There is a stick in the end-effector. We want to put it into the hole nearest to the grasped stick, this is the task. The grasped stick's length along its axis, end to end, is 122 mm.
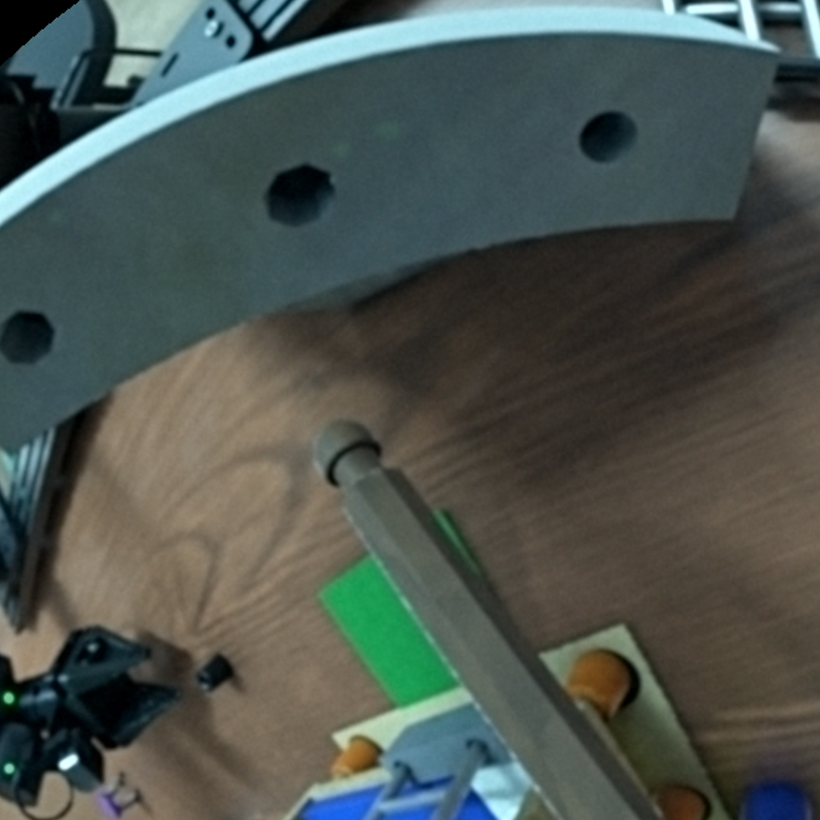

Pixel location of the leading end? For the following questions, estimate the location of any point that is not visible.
[334, 435]
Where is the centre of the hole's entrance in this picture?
[299, 196]
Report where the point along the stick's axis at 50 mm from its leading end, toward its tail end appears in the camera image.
[570, 767]
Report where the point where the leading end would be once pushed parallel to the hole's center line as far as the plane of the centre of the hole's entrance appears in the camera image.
[294, 225]
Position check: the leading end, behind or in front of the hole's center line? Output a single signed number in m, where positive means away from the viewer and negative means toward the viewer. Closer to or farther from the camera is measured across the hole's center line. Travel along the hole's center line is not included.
0.0066
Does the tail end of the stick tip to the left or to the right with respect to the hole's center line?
Right
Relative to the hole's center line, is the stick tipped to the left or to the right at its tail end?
Right
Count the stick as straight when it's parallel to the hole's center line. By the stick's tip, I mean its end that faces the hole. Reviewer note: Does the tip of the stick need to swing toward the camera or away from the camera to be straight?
The tip needs to swing 2° away from the camera.
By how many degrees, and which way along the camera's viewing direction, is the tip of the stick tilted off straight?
2° toward the camera
